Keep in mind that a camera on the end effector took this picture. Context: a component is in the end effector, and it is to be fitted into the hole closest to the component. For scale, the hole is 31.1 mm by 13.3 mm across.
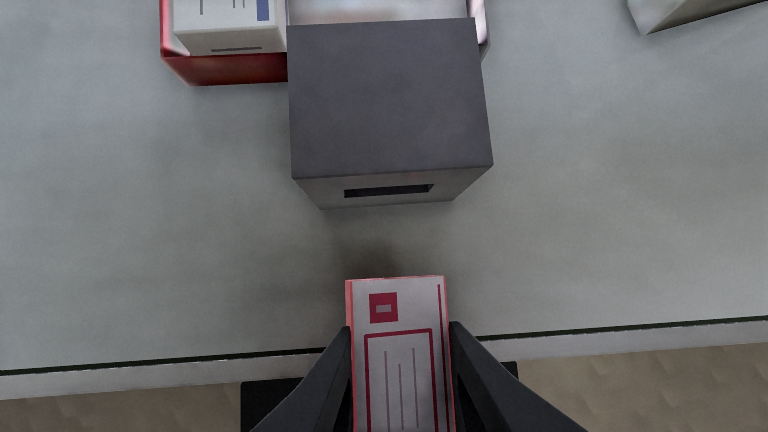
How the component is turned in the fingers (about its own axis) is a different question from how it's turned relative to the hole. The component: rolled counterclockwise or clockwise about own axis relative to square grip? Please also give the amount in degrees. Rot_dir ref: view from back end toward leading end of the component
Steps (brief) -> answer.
Across its leading end, its midline runs from (347, 280) to (437, 275)
Square in the fingers, that would run from (347, 280) to (441, 275)
So it's rolled about 15° clockwise
Answer: clockwise, 15°
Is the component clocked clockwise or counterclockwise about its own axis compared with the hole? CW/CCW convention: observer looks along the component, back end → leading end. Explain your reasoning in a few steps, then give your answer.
Across its leading end, its midline runs from (347, 280) to (437, 275)
Matched to the hole, that would run from (346, 280) to (440, 275)
So it's rolled about 11° clockwise
Answer: clockwise
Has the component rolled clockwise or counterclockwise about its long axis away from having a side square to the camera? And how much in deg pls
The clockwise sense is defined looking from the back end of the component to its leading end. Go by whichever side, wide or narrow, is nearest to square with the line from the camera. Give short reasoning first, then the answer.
Across its leading end, its midline runs from (347, 280) to (437, 275)
Square to the camera, that would run from (347, 280) to (441, 275)
So it's rolled about 15° clockwise
Answer: clockwise, 15°
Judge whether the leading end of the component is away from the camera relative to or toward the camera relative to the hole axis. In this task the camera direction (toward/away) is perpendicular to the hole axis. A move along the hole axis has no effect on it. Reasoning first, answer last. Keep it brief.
Leading end at (394, 277), hole at (387, 191)
Gap along the axis ≈ 29.8 mm
Pushed straight in, it lands at (386, 187)
Its miss has a component of 4.1 px toward the camera
Scale that way ≈ 0.66 px/mm
Offset = 4.1 / 0.66 = 6.2 mm
Answer: toward
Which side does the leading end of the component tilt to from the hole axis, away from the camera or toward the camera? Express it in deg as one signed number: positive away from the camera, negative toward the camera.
-1
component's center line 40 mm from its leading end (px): (400, 411)
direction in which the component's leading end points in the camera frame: [-0.05, -0.99, 0.14]
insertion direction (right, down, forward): [-0.08, -0.99, 0.15]
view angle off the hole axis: 77°
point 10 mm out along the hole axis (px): (389, 219)
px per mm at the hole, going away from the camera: 0.6
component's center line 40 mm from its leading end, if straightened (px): (404, 411)
